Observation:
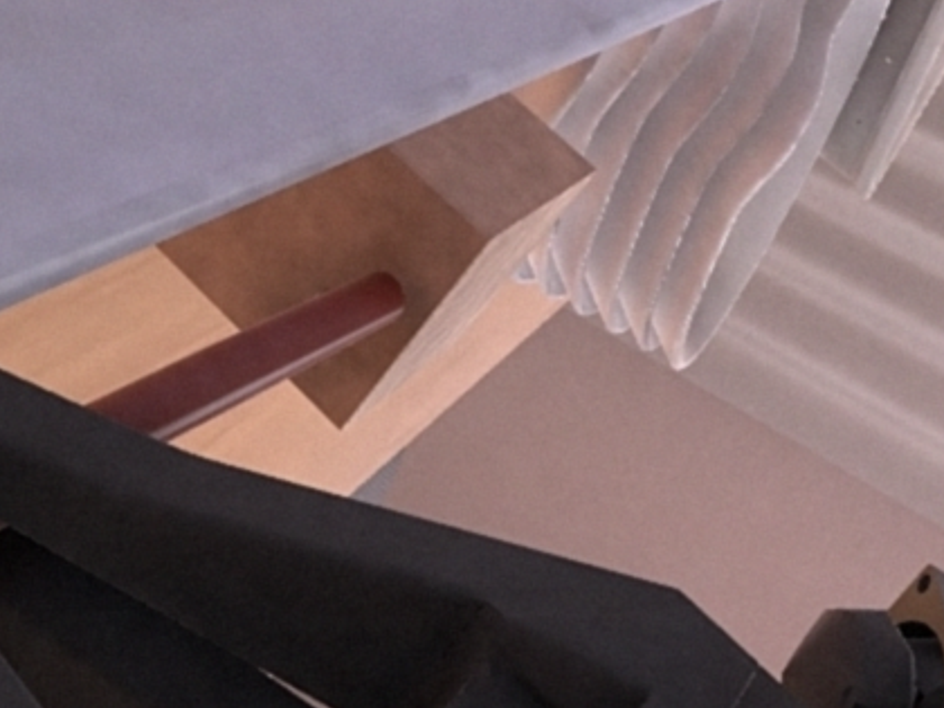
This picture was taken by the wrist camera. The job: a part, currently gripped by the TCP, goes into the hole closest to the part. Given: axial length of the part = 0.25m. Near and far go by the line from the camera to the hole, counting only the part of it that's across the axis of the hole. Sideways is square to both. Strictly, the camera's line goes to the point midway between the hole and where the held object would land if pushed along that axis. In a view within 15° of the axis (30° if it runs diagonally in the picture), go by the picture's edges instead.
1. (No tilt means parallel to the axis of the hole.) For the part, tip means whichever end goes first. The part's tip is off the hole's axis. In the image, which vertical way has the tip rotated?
Down

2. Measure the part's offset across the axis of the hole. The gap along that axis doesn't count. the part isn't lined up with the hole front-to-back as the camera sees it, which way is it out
forward, toward the camera
